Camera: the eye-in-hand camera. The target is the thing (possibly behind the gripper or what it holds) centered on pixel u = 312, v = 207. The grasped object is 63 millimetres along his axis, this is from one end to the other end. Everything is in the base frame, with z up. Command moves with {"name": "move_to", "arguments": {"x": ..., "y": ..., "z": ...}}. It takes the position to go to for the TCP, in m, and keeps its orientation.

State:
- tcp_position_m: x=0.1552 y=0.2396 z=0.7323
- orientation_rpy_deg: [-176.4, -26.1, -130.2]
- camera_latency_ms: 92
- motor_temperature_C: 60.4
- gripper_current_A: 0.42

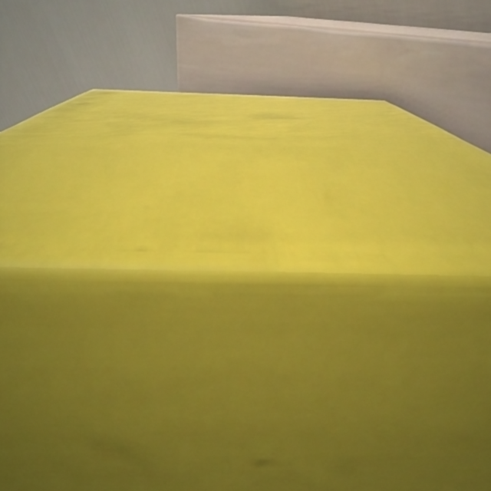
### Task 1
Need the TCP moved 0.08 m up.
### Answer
{"name": "move_to", "arguments": {"x": 0.1552, "y": 0.2396, "z": 0.8123}}
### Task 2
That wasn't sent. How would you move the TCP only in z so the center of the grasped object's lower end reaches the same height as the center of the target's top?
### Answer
{"name": "move_to", "arguments": {"x": 0.1552, "y": 0.2396, "z": 0.7154}}
